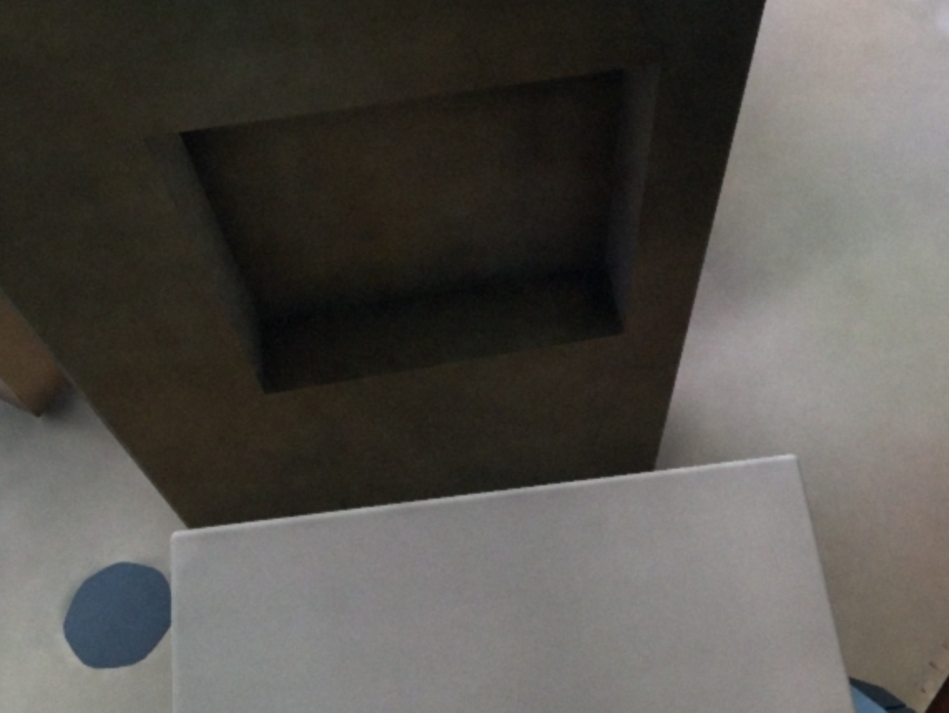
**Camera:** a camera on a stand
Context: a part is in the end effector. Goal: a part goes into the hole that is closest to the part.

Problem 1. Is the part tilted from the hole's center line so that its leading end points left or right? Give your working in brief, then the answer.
Leading end at (487, 537)
10 mm back along its center line: (498, 623)
If it were straight, that would be at (502, 619)
The difference has a component of 4.8 px left
At about 8.66 px/mm, that's 4.8 / 8.66 = 0.6 mm
Its tail end leans asin(0.6 / 10) = 3° that way, so its leading end points right
Answer: Right

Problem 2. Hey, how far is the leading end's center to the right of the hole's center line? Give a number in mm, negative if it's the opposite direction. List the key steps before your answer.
Leading end at (487, 537), hole at (431, 255)
Gap along the axis ≈ 40.7 mm
Pushed straight in, it lands at (439, 264)
Its miss has a component of 6.2 px right
Scale that way ≈ 7.17 px/mm
Offset = 6.2 / 7.17 = 0.9 mm
Answer: 0.9

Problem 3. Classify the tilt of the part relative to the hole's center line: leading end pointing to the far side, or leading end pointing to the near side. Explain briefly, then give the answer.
If it were straight, the part would be seen about 70° from end-on
It's seen about 82° from end-on
Its tail end leans 82 - 70 = 12° to the far side, so its leading end points to the near side
Answer: Near side

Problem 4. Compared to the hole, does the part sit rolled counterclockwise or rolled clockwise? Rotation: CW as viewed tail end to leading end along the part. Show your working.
Across its leading end, its midline runs from (239, 569) to (725, 506)
Matched to the hole, that would run from (240, 570) to (726, 505)
So it's rolled about 2° clockwise
Answer: Clockwise

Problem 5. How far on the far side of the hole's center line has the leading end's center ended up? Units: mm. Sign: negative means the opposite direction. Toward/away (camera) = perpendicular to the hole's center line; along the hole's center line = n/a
2.5

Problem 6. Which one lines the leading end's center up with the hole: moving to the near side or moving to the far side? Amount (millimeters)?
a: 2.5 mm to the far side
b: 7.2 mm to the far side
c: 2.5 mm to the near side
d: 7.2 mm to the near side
c

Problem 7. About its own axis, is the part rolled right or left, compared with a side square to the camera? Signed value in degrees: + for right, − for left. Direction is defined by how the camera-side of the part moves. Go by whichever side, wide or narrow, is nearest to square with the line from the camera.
2
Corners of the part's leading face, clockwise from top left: (168, 531), (799, 451), (678, 541), (282, 593)
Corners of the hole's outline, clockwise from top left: (141, 137), (661, 62), (624, 333), (265, 394)
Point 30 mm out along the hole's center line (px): (465, 449)
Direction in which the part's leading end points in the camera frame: [-0.13, -0.93, 0.34]
